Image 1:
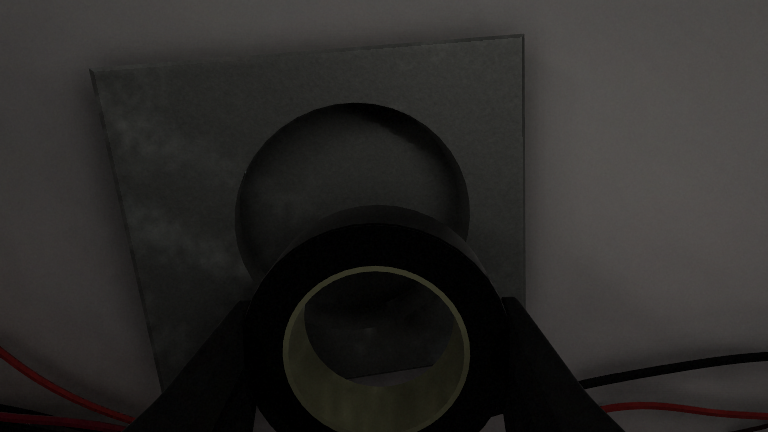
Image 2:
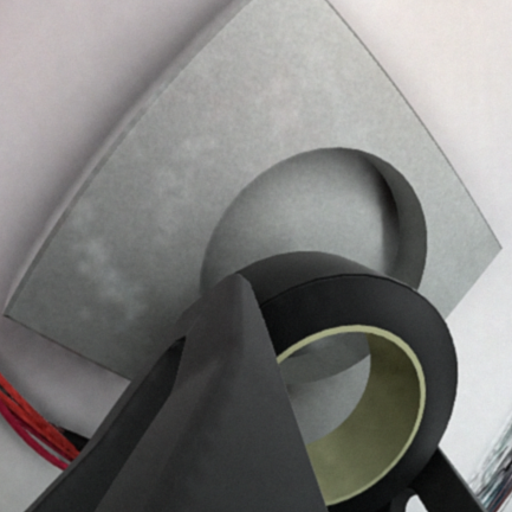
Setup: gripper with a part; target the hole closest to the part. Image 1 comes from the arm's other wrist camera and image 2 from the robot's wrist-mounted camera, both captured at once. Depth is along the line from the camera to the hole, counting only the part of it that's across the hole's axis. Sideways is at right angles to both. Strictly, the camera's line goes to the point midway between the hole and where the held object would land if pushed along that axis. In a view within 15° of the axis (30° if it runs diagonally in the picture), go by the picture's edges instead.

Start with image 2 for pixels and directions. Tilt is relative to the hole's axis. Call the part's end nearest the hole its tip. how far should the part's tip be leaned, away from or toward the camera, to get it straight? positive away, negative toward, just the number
-10°

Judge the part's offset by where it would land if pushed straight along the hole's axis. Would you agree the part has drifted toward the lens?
No

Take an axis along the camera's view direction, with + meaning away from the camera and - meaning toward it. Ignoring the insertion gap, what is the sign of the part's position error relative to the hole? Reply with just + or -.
+

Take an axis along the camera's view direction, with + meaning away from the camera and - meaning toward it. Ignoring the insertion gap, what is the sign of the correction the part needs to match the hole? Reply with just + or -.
-

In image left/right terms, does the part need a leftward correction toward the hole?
No

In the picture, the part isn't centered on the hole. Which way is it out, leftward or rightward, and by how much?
Leftward, 20.8 mm

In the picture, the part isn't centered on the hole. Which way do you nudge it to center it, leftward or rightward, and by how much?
Rightward, 20.8 mm
